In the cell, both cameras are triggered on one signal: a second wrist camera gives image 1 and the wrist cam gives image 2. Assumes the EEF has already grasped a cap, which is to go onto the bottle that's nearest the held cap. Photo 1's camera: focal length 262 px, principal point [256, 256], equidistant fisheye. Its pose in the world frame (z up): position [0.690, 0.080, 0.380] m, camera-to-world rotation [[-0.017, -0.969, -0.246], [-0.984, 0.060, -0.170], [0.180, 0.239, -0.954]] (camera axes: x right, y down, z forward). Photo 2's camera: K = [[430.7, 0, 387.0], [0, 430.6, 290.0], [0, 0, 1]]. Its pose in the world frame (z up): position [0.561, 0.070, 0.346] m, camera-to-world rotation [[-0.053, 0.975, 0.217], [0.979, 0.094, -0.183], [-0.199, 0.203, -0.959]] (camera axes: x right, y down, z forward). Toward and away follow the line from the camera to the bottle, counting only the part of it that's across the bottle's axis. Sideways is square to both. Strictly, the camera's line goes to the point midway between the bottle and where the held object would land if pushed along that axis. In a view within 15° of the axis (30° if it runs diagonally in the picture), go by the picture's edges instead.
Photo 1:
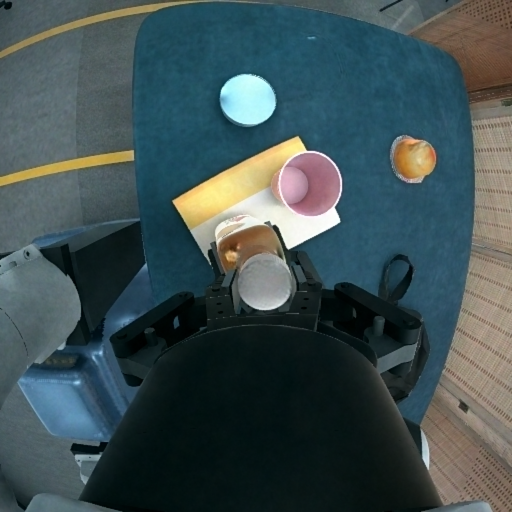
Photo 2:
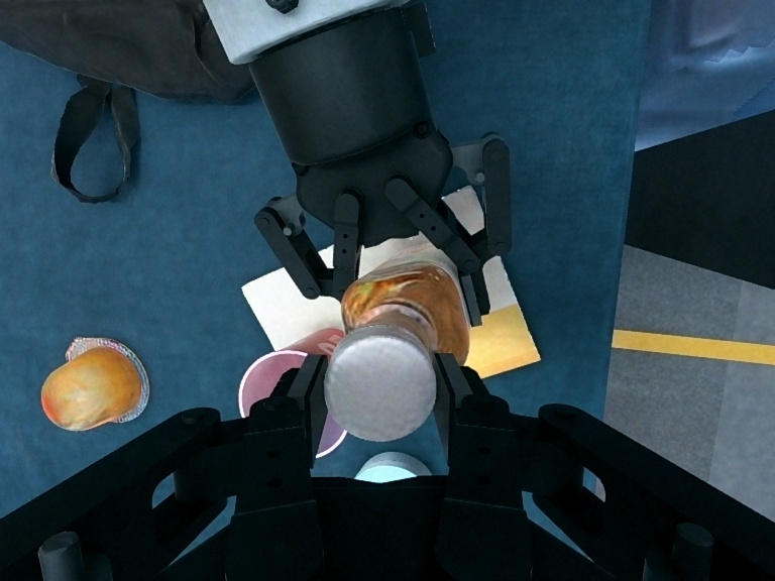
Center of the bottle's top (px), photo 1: [260, 270]
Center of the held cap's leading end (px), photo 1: [265, 277]
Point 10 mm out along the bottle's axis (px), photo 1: [263, 274]
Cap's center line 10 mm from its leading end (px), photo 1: [265, 282]
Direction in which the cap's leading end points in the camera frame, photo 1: [0.03, -0.27, 0.96]
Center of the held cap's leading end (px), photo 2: [380, 372]
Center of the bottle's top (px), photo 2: [389, 355]
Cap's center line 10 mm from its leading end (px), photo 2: [380, 382]
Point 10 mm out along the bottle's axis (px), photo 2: [384, 364]
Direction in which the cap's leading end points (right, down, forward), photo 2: [-0.02, -0.20, 0.98]
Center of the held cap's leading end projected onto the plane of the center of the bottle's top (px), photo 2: [389, 355]
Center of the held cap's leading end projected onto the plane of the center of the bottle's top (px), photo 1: [260, 270]

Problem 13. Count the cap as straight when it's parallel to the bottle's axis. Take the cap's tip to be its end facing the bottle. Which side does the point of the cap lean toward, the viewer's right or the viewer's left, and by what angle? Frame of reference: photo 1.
The viewer's right, 12°

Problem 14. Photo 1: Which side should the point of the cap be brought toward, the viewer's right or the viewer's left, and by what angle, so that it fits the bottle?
The viewer's left, 12°

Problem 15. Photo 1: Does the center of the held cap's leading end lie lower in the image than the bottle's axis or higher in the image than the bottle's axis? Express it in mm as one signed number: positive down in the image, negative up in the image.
0.0

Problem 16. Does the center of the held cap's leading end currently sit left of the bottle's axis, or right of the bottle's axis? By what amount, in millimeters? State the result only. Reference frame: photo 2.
0.2 mm right
